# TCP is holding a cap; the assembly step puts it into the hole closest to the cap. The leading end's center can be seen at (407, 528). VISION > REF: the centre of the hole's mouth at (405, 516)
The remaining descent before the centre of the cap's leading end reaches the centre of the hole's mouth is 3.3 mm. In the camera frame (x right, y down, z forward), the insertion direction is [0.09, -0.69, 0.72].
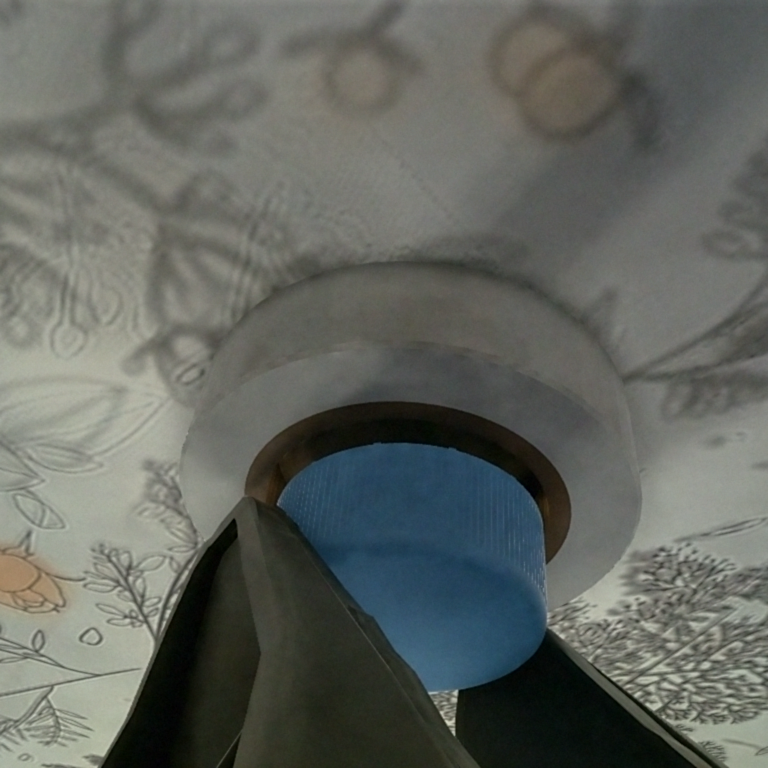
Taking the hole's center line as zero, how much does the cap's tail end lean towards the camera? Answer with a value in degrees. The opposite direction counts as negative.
-1
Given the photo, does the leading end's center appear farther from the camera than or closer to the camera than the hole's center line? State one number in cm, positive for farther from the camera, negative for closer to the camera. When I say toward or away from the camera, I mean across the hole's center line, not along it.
-0.20
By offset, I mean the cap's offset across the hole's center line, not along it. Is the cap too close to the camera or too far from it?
Too close
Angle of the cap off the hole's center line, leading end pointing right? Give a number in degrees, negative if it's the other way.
-1
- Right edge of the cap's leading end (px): (540, 538)
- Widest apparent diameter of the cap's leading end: 266 px
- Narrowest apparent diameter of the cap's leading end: 157 px
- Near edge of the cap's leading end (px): (415, 441)
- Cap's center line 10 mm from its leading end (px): (403, 600)
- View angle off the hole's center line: 53°
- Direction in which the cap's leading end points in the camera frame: [0.07, -0.71, 0.70]
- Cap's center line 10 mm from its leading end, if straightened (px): (402, 599)
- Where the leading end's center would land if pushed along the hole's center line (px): (409, 506)
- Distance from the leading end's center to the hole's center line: 0.20 cm
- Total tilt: 2°
